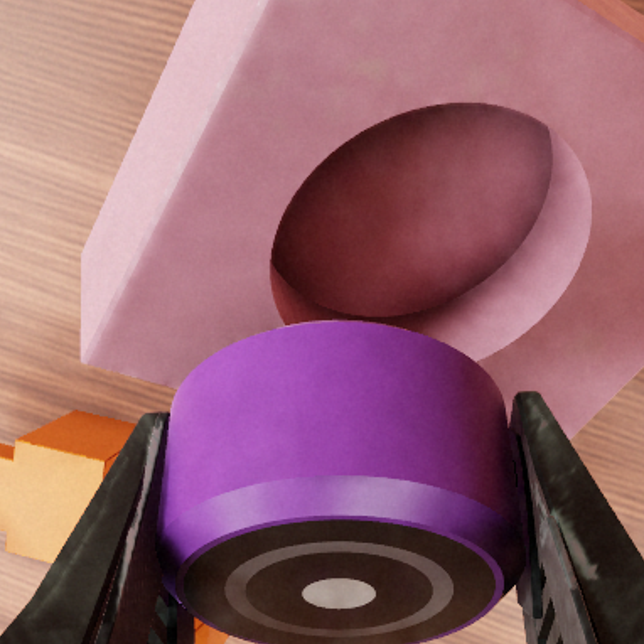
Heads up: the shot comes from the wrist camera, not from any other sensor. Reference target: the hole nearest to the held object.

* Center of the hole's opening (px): (432, 258)
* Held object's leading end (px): (337, 414)
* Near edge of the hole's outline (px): (394, 115)
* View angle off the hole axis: 40°
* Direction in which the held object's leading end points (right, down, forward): [0.00, -0.82, 0.57]
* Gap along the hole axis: 17.6 mm
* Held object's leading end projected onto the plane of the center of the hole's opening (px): (315, 333)
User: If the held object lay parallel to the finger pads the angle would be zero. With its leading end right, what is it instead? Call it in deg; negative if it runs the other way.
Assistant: 0
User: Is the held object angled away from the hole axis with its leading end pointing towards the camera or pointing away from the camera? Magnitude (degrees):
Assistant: Towards, 5°
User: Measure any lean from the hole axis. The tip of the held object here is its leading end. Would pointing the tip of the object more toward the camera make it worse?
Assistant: Yes
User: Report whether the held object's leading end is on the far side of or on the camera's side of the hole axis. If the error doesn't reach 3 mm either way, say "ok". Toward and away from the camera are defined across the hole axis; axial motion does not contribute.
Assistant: Far side
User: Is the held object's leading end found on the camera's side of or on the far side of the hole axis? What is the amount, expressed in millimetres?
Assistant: Far side, 6.1 mm
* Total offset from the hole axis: 21.0 mm
